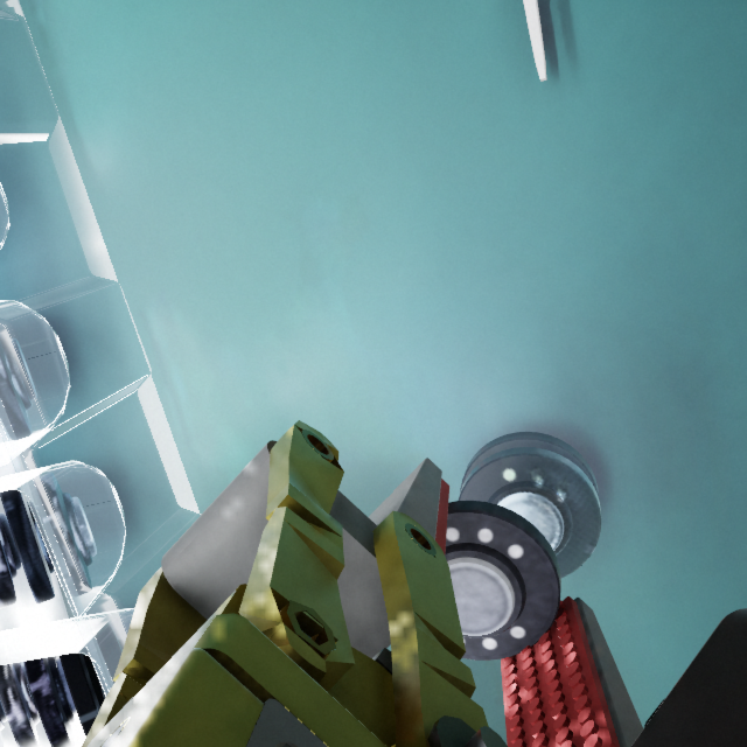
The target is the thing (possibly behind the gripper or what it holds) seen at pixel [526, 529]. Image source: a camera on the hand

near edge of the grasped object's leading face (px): [486, 500]
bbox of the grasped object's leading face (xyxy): [393, 499, 561, 647]
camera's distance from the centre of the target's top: 21.8 cm
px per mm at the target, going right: 4.1
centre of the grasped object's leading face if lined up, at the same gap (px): [519, 592]
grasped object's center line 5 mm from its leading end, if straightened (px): [472, 587]
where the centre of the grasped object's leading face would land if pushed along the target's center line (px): [488, 514]
